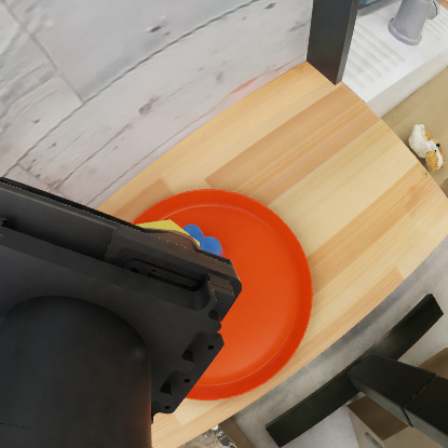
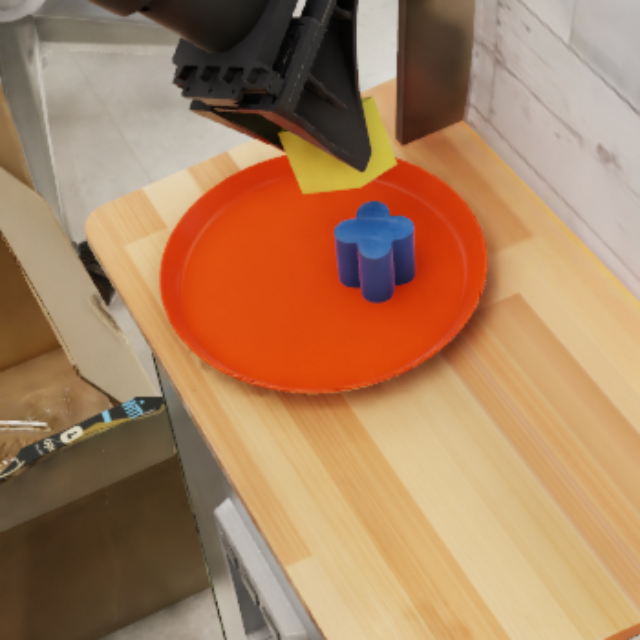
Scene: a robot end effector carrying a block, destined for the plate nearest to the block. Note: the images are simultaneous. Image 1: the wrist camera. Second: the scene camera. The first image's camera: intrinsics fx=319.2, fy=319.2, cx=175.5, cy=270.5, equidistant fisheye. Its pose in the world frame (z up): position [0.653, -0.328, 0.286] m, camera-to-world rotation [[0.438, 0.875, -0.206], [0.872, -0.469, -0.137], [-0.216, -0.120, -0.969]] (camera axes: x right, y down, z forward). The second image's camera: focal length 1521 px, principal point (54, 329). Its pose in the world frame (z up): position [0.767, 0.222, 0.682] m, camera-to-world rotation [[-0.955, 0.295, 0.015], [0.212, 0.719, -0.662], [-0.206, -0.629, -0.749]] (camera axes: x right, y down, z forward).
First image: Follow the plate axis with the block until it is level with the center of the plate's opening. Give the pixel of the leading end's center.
(195, 269)
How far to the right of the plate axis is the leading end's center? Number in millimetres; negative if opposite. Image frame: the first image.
-6.5
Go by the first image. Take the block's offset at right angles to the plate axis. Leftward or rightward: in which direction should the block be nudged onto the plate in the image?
Rightward
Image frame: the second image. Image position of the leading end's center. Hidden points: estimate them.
(349, 179)
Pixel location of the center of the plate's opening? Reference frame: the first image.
(203, 293)
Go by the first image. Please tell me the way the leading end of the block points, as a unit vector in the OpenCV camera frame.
[0.52, -0.21, 0.83]
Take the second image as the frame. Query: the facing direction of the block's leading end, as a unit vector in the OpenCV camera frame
[0.40, 0.84, 0.37]
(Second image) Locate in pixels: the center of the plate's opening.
(319, 262)
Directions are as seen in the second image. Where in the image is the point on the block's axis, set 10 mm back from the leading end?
(343, 163)
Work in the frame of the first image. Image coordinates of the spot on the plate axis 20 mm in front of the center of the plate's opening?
(200, 291)
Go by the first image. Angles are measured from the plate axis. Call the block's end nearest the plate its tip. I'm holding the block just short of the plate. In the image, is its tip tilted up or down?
Up
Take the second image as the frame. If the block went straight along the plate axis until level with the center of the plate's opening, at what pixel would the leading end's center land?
(356, 255)
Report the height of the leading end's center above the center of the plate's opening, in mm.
62.0
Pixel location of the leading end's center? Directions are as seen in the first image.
(181, 257)
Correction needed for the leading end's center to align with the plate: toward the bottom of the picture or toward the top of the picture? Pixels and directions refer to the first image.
Down
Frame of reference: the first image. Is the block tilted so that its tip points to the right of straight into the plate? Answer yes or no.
yes
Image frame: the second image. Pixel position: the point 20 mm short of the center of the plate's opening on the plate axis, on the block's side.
(316, 238)
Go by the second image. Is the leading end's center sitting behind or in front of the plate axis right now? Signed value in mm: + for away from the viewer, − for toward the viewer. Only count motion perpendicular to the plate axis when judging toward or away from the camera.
2.3
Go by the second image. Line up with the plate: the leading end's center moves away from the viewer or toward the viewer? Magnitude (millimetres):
2.3 mm toward
